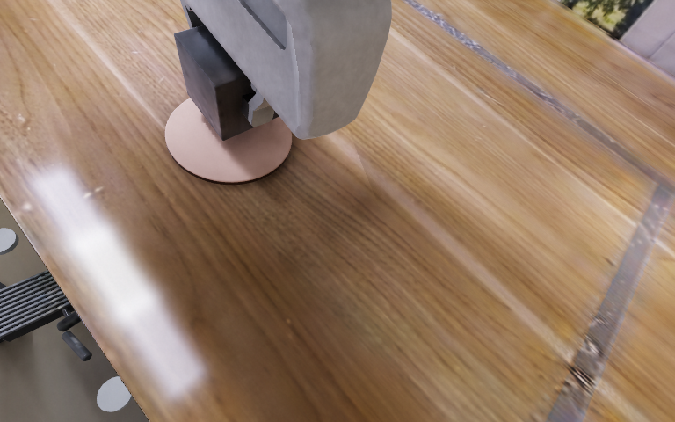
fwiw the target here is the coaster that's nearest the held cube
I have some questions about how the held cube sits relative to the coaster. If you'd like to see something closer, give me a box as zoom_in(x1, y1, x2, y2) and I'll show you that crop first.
zoom_in(140, 10, 400, 270)
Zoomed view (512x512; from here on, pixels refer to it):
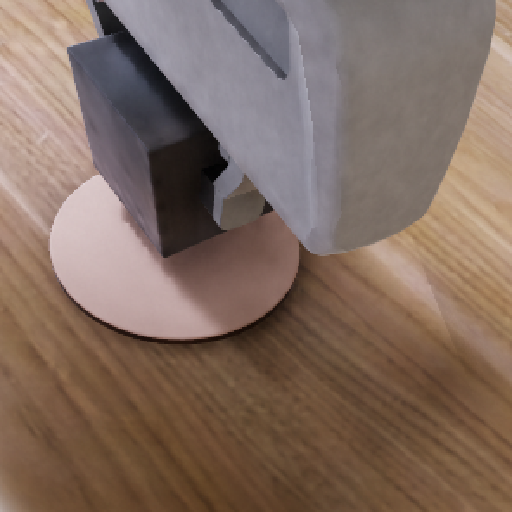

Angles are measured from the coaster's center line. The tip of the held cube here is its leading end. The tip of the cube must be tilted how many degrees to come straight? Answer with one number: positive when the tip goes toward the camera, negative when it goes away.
+3.6°

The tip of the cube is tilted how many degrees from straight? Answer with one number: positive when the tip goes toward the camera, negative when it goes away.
-3.6°

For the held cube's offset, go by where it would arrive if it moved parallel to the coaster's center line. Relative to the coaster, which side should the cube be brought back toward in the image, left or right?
Left

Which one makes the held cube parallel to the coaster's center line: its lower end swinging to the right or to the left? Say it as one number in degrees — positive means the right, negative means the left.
-1.4

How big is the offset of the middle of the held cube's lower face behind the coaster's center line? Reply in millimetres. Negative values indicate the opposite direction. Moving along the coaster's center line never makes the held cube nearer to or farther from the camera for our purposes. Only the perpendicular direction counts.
13.7
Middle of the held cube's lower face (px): (191, 187)
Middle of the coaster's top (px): (180, 240)
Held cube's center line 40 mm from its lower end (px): (185, 105)
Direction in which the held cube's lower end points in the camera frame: [-0.20, 0.45, 0.87]
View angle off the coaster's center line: 42.7 deg
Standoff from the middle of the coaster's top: 16.1 mm
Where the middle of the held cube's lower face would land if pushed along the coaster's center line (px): (192, 216)
